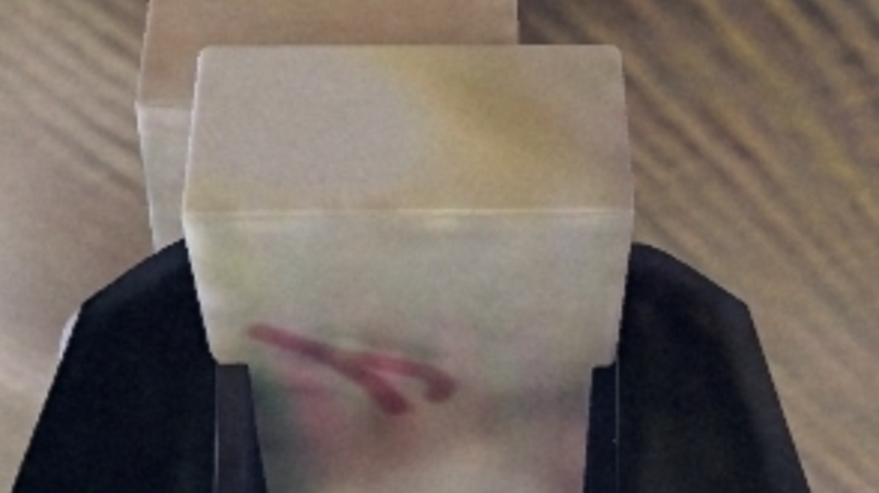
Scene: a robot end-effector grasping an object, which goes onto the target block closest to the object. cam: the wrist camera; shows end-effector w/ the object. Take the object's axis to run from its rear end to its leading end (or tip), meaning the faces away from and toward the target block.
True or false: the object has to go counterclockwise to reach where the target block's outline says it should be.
False.
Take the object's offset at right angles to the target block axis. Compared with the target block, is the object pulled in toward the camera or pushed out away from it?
Pushed out
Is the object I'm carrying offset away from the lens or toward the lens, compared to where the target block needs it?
It's offset away from the lens.
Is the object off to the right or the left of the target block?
It's off to the right.
